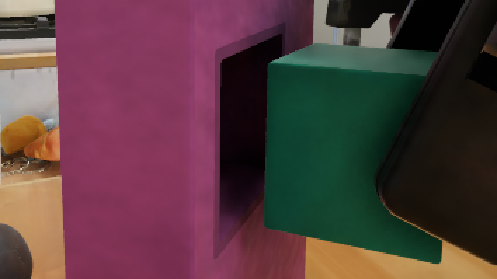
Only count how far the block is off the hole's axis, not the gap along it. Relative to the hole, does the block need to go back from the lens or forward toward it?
Forward toward the lens, 7.2 mm.

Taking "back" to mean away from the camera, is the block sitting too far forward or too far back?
too far back

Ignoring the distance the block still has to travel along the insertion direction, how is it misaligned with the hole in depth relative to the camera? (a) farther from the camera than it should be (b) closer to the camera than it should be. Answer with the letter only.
a

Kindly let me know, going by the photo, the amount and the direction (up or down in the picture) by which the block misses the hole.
Up, 1.0 mm

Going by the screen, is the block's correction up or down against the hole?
The correction is down on the screen.

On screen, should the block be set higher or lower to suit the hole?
lower
